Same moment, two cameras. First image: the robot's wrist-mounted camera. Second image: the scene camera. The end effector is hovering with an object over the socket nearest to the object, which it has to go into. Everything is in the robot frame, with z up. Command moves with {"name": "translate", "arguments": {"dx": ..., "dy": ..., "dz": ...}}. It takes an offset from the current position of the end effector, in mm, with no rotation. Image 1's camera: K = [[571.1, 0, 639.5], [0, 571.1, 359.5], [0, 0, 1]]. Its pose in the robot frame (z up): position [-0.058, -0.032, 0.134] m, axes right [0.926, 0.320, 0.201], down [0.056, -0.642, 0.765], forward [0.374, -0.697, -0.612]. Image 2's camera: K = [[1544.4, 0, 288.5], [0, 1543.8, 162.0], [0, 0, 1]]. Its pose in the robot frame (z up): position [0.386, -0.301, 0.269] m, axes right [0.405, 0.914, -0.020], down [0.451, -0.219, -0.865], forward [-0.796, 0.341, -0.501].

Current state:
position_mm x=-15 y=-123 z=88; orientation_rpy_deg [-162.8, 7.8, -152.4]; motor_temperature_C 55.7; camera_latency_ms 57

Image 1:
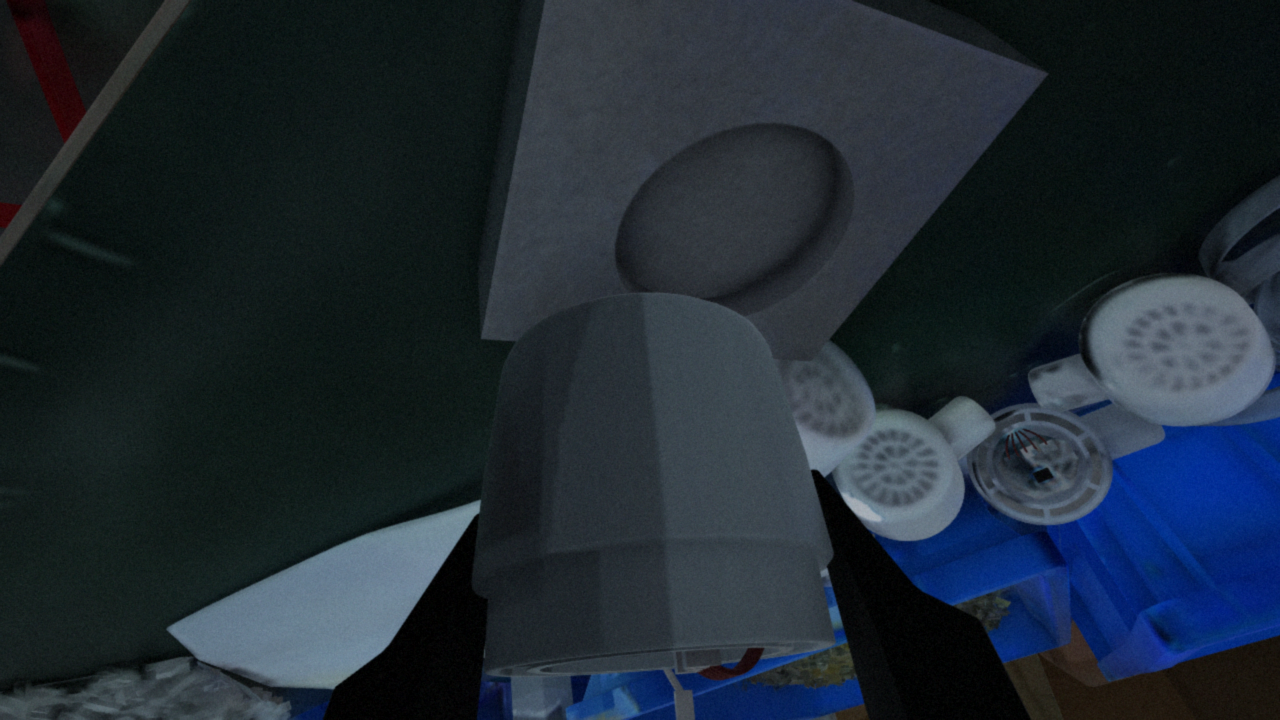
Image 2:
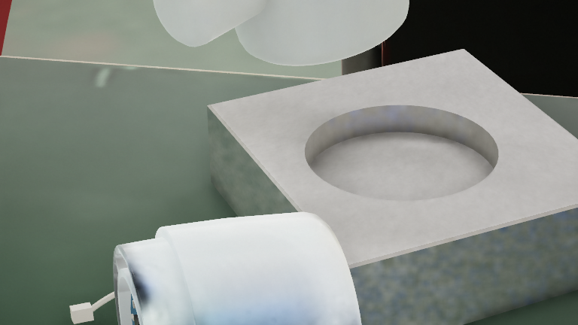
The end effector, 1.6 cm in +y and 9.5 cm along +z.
{"name": "translate", "arguments": {"dx": 0, "dy": 16, "dz": 95}}
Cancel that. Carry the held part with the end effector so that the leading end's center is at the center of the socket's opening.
{"name": "translate", "arguments": {"dx": 29, "dy": 12, "dz": -32}}
